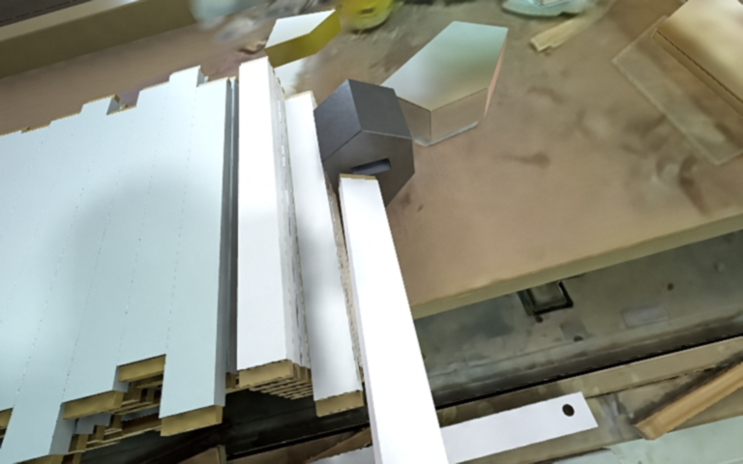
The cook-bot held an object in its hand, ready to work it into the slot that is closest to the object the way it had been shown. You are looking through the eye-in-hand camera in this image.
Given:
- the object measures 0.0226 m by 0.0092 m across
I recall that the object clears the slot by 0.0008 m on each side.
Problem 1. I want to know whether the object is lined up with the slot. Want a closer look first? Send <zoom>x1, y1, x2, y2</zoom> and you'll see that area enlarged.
<zoom>270, 140, 450, 320</zoom>
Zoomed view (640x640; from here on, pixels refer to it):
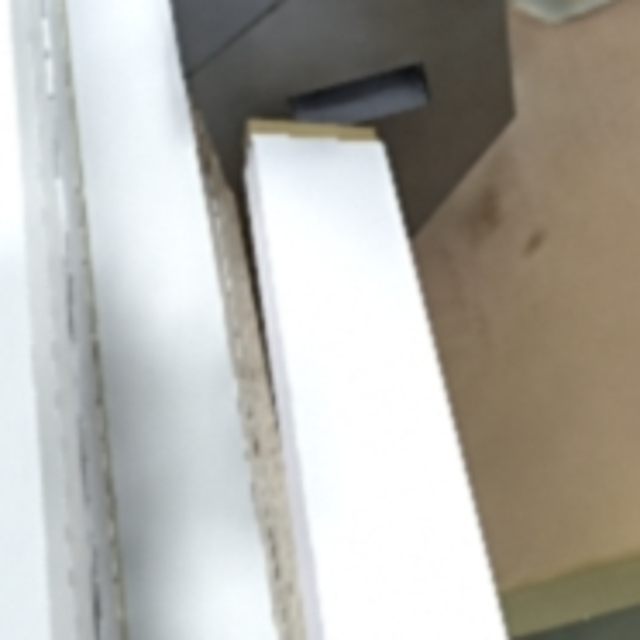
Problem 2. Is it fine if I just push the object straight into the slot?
Not yet. Tilt the object's back end 9° to the far side, pivoting on its leading end. Twist it 23° counterclockwise, as seen from its back end. Move the object 9.9 mm right and 1.1 mm to the near side. Then push it straight in.
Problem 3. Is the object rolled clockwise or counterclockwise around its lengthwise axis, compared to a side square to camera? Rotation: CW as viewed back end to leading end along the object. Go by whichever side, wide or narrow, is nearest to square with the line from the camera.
Clockwise
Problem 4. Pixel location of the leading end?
(309,133)
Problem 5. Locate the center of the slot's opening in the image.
(359,100)
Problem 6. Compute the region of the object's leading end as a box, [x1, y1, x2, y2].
[242, 117, 374, 148]
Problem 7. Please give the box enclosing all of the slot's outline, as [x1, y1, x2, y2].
[285, 61, 430, 138]
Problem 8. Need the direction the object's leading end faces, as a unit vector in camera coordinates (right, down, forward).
[-0.15, -0.74, 0.65]
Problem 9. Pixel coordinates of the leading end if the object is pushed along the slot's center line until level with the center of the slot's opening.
(305,118)
